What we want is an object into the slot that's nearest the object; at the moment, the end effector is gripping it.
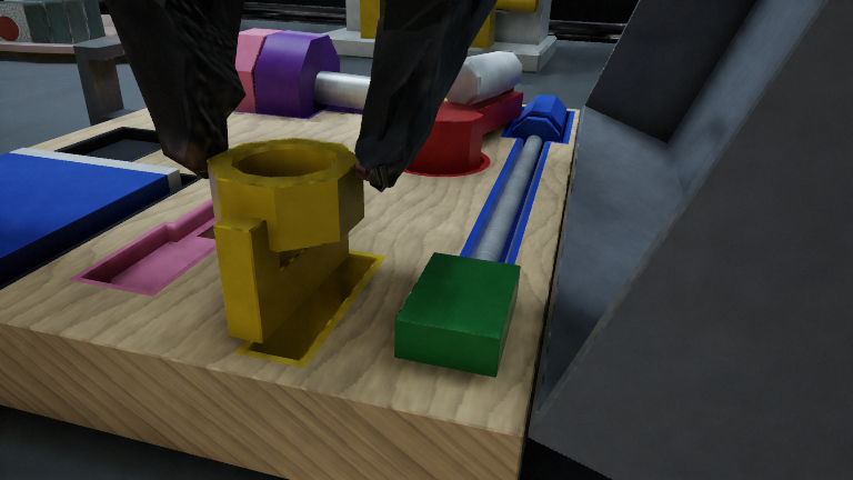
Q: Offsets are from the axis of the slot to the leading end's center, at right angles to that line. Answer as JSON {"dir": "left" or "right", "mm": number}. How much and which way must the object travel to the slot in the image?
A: {"dir": "right", "mm": 5}
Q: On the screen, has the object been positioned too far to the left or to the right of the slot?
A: It has been positioned too far to the left.
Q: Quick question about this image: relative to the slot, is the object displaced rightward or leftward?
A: It's displaced leftward.
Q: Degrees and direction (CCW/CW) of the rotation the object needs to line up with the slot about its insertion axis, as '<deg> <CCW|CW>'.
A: 3 CCW
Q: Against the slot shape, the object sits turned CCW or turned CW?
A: CW
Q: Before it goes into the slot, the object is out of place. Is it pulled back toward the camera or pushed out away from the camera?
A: Pushed out
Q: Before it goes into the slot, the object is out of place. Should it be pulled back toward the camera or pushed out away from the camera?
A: Pulled back
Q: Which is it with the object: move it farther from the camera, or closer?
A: Move it closer to the camera, 2 mm.
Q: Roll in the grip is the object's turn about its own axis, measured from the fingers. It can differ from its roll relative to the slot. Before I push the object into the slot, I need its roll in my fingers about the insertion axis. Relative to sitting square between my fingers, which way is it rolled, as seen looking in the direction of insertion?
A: Clockwise
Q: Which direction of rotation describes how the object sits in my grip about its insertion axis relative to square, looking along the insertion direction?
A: Clockwise
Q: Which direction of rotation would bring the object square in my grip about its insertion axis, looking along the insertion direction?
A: Counterclockwise
